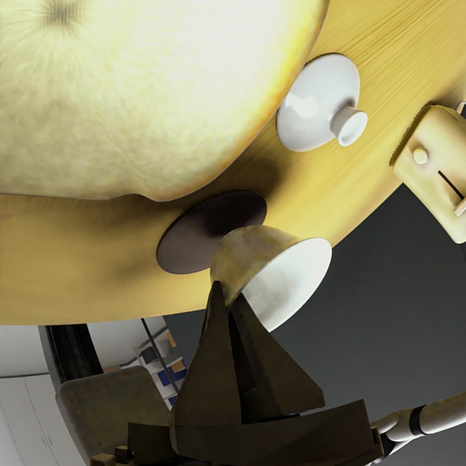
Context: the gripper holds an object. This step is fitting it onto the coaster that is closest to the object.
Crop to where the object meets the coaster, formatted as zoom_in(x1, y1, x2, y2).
zoom_in(50, 80, 310, 340)
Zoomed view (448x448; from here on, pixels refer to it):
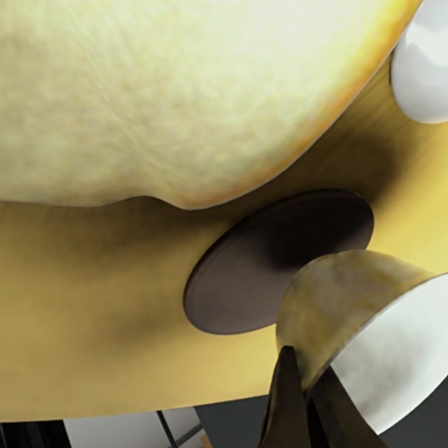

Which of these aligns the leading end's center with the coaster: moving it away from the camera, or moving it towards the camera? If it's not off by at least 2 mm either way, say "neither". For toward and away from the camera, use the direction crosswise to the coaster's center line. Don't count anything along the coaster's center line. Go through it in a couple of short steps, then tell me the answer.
Leading end at x=319, y=289, coaster at x=286, y=274
Gap along the axis ≈ 19.7 mm
Pushed straight on, it lands at x=296, y=255
Its miss has a component of 10.7 px towards the camera
Scale that way ≈ 1.03 px/mm
Offset = 10.7 / 1.03 = 10.4 mm
=> Away

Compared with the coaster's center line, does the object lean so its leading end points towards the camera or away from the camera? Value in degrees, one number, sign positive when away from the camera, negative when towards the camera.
16
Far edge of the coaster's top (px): x=309, y=307
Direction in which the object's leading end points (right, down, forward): [-0.53, -0.54, 0.65]
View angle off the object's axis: 52°
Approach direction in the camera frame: [-0.50, -0.75, 0.44]
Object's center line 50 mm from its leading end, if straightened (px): x=385, y=390
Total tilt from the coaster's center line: 17°
